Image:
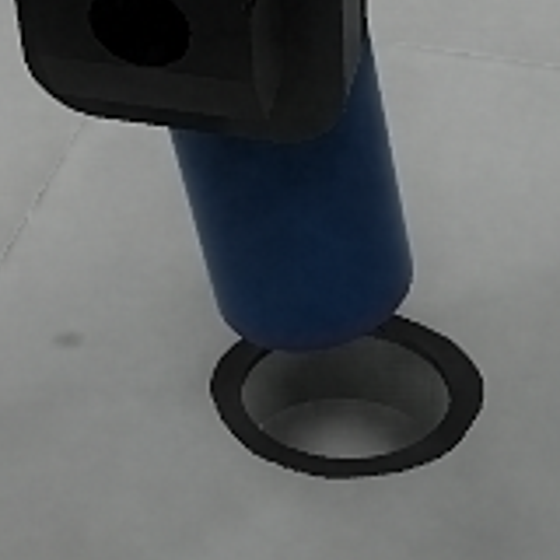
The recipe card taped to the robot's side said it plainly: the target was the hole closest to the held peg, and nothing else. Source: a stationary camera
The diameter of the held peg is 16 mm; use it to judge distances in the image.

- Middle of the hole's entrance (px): x=345, y=389
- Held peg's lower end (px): x=314, y=283
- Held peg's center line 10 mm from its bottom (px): x=293, y=191
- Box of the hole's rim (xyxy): [240, 325, 449, 457]
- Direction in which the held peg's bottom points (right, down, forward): [0.16, 0.70, 0.70]
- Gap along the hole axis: 10 mm
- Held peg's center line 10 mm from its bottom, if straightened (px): x=317, y=179
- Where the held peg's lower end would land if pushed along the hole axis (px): x=312, y=378
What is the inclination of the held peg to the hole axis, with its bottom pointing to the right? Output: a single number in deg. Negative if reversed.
+10
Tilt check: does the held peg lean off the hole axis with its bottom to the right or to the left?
Right
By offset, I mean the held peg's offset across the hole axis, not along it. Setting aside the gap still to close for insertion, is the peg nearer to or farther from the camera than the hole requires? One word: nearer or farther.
farther
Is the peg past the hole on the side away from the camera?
Yes
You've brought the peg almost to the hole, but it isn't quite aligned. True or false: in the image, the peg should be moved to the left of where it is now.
False
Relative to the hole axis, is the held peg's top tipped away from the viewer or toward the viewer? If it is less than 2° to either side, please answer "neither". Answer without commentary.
Toward
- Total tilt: 13°
